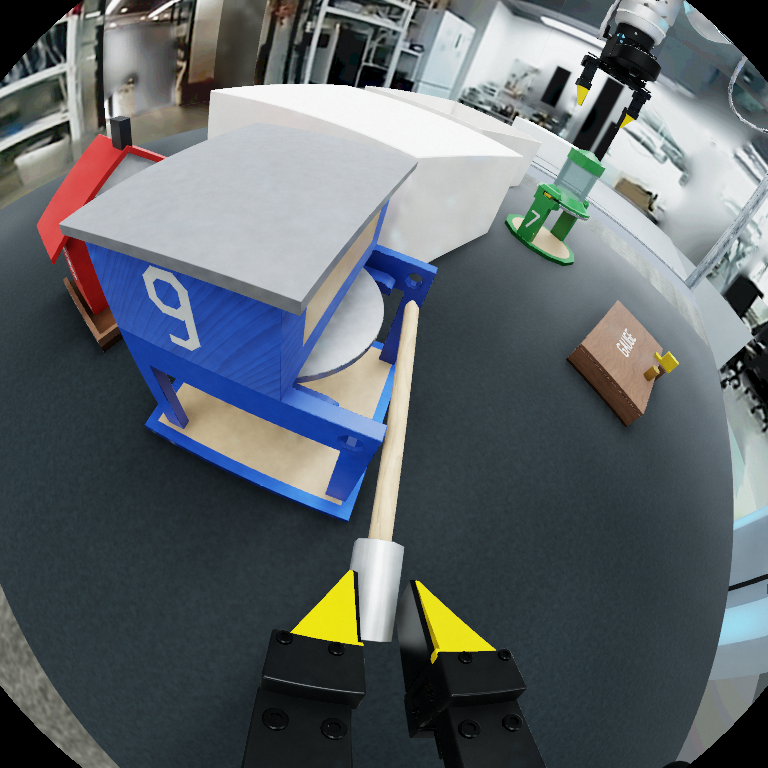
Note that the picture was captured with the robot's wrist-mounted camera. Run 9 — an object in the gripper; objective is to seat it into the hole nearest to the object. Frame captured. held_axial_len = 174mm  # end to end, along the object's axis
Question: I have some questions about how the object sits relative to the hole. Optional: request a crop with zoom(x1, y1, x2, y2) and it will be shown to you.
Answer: zoom(360, 250, 460, 350)
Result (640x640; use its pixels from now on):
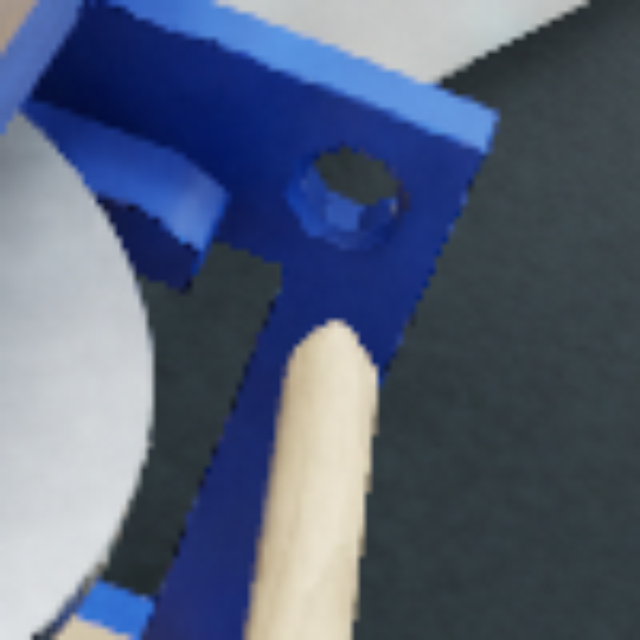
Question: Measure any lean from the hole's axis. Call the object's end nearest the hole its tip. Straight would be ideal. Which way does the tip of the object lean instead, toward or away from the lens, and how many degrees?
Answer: Away from the lens, 3°
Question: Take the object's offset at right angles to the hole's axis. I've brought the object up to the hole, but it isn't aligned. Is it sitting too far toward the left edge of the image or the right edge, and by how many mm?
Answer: The right edge, 3.7 mm
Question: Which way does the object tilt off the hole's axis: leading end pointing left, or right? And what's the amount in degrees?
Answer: 8° left
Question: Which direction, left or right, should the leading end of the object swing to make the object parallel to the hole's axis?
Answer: Right
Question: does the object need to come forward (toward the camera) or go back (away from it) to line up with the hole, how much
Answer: forward, 2.2 mm
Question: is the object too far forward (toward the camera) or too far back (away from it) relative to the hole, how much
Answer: too far back, 2.2 mm
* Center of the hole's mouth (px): [348, 197]
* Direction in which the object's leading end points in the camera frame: [0.14, -0.77, 0.62]
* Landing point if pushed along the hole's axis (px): [376, 226]
